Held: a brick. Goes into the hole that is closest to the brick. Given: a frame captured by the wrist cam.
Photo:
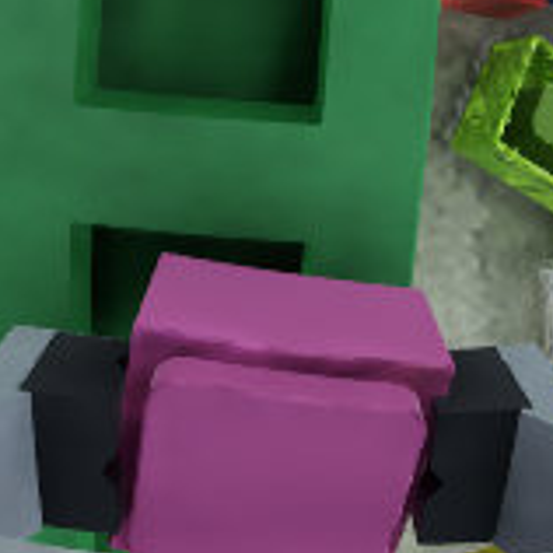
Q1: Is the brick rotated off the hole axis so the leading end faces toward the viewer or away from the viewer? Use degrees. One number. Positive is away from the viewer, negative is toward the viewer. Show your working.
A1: Leading end at (272, 383)
20 mm back along its center line: (270, 479)
If it were straight, that would be at (273, 476)
The difference has a component of 4.0 px away from the viewer
At about 7.29 px/mm, that's 4.0 / 7.29 = 0.5 mm
Its tail end leans asin(0.5 / 20) = 1° that way, so its leading end points toward the viewer
Answer: -1
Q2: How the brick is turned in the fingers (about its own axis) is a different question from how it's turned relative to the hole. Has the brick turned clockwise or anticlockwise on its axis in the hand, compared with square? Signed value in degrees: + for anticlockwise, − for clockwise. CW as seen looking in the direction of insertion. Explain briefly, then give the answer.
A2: Across its leading end, its midline runs from (146, 362) to (396, 396)
Square in the fingers, that would run from (145, 374) to (399, 384)
So it's rolled about 7° clockwise
Answer: -7
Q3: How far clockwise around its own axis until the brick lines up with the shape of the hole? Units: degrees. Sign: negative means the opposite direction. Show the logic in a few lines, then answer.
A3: Across its leading end, its midline runs from (146, 362) to (396, 396)
Matched to the hole, that would run from (145, 371) to (398, 387)
So it's rolled about 5° clockwise
Answer: -5
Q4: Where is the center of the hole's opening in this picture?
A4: (184, 340)
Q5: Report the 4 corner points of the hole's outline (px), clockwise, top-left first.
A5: (70, 221), (312, 242), (293, 441), (71, 420)
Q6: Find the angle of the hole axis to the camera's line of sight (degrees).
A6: 28°
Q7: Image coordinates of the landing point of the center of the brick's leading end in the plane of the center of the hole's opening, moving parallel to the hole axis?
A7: (272, 344)
